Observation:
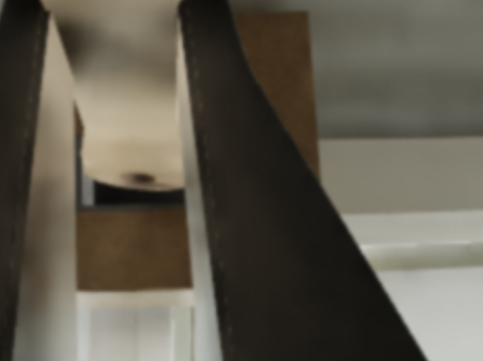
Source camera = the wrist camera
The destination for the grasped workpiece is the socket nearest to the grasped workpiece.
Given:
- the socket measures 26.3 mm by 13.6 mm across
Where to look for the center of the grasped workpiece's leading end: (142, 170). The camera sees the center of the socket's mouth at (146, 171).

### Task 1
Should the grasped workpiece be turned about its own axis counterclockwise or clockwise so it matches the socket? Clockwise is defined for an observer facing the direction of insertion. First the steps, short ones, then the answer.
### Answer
Across its leading end, its midline runs from (115, 168) to (169, 172)
Matched to the socket, that would run from (115, 170) to (169, 169)
So it's rolled about 6° clockwise
Final answer: Counterclockwise
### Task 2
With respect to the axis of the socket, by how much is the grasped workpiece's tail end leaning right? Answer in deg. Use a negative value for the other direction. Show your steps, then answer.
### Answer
Leading end at (142, 170)
50 mm back along its center line: (129, 94)
If it were straight, that would be at (132, 96)
The difference has a component of 3.8 px left
At about 6.55 px/mm, that's 3.8 / 6.55 = 0.6 mm
Its tail end leans asin(0.6 / 50) = 1° that way, so its leading end points right
Final answer: -1
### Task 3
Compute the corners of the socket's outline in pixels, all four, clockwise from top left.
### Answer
(82, 141), (208, 138), (211, 202), (82, 205)
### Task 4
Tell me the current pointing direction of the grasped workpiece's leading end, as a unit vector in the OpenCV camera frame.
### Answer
[0.02, 0.41, 0.91]
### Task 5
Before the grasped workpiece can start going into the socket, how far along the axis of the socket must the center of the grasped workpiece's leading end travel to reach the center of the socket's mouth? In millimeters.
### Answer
Unclear when looking along the axis: about 0 to 22 mm. A side view would settle it.
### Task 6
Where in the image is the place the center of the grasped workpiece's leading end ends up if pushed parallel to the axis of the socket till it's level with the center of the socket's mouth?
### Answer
(143, 175)
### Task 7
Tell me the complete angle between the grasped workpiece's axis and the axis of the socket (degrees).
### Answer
1°
